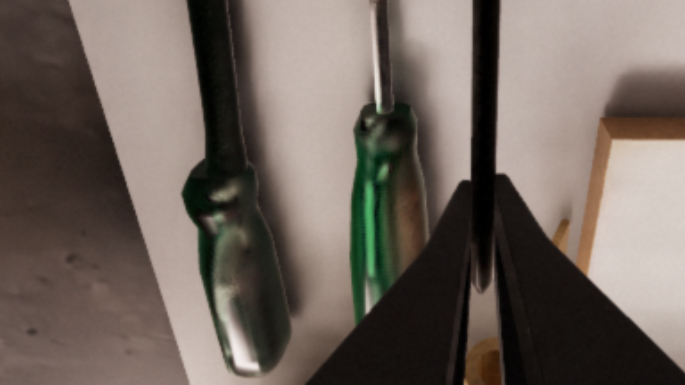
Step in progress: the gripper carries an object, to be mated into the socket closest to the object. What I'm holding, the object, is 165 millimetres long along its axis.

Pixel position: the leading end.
(481, 291)

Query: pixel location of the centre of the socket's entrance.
(494, 367)

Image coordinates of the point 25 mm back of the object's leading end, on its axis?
(482, 216)

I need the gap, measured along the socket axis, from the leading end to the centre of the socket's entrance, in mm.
21.9

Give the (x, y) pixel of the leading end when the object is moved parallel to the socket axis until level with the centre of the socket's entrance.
(480, 343)

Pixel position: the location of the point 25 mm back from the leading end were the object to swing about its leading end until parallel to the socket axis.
(482, 223)

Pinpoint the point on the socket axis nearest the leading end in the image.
(496, 314)

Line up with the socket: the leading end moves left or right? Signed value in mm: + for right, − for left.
4.3

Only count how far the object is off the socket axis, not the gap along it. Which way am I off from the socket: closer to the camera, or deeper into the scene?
Deeper into the scene.

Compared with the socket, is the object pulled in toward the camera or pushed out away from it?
Pushed out

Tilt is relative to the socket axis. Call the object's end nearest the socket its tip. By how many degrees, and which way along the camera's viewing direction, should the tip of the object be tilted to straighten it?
5.6° away from the camera

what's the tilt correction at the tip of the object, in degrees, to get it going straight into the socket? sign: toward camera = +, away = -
-5.6°
